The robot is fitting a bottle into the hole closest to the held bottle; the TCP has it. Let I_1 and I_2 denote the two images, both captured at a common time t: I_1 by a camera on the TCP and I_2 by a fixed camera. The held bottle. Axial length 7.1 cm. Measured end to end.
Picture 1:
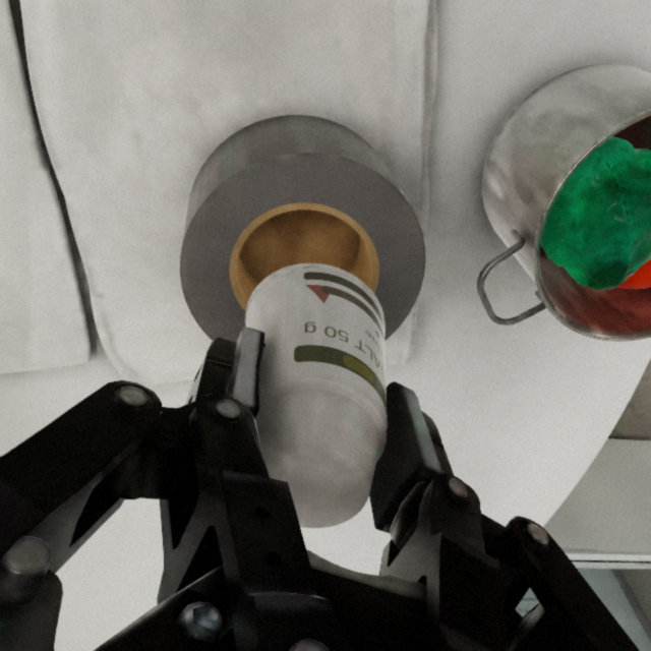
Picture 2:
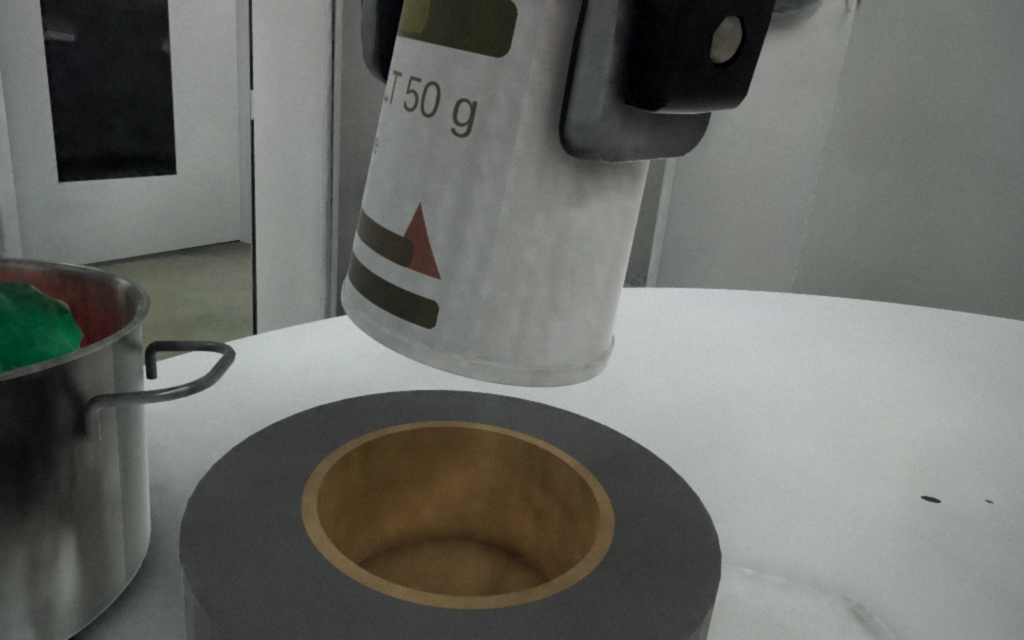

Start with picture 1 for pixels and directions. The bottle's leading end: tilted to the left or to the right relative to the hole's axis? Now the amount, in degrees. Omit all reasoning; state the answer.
Right, 8°
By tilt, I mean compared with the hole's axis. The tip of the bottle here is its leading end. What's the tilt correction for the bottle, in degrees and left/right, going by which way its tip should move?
8° left
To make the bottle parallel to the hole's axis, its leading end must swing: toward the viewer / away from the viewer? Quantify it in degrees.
Away, 1°
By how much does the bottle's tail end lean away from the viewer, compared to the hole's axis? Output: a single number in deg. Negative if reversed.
1
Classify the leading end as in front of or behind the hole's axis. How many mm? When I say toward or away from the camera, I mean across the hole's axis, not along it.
Behind, 1.0 mm
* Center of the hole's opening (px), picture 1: (305, 274)
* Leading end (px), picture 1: (315, 324)
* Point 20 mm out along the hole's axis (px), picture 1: (311, 302)
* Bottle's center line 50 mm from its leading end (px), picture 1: (310, 436)
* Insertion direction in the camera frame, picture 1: [-0.12, -0.54, 0.84]
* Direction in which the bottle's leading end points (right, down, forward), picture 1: [0.01, -0.57, 0.82]
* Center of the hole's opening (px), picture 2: (460, 495)
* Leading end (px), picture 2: (477, 320)
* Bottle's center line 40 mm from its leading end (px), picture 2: (539, 64)
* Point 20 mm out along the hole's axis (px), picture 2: (469, 390)
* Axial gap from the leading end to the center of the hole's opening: 31.9 mm
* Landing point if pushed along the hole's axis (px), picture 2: (462, 492)
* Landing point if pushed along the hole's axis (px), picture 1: (306, 277)
